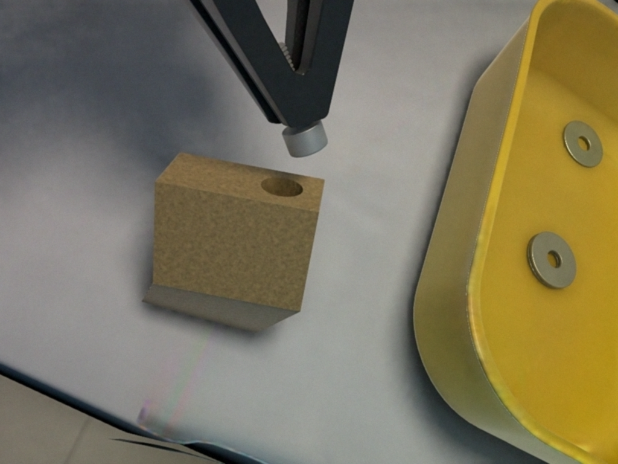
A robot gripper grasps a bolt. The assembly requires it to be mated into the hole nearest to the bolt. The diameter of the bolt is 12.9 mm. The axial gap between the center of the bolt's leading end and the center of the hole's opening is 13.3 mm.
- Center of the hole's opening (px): x=282, y=186
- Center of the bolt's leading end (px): x=309, y=148
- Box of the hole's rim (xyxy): [260, 177, 303, 196]
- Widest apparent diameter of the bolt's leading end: 41 px
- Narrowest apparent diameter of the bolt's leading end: 14 px
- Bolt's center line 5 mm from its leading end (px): x=304, y=134
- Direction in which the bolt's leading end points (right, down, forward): [0.33, 0.82, 0.46]
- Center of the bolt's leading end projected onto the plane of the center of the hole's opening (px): x=303, y=186

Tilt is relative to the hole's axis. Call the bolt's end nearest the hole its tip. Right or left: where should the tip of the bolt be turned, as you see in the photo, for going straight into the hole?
left

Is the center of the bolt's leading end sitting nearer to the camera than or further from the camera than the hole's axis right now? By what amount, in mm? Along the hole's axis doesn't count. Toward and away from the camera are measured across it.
Further, 2.7 mm

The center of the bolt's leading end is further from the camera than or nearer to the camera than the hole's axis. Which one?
Further
